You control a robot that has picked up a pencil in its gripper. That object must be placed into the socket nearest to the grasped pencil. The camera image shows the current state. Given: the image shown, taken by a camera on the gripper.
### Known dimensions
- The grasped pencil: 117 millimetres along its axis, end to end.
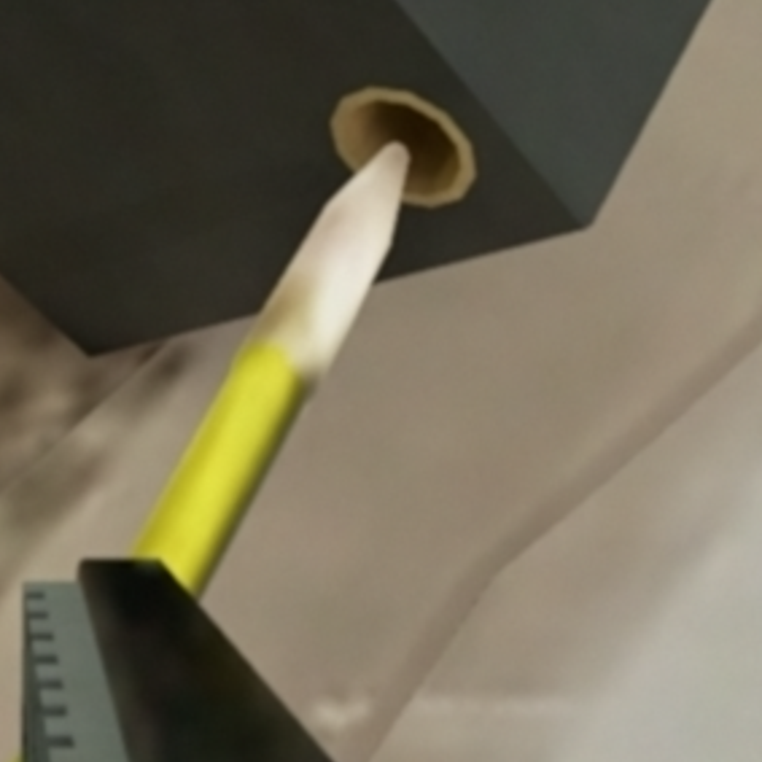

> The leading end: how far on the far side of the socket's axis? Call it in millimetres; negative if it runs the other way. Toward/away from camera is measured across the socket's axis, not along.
-0.2
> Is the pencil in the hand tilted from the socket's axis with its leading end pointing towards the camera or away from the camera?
away
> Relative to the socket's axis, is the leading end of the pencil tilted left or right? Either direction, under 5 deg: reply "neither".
neither
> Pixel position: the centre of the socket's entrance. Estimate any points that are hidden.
(402, 148)
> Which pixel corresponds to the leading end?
(396, 154)
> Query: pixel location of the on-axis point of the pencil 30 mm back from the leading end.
(236, 446)
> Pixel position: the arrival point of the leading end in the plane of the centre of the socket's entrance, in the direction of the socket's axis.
(401, 146)
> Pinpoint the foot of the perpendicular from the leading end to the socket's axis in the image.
(397, 157)
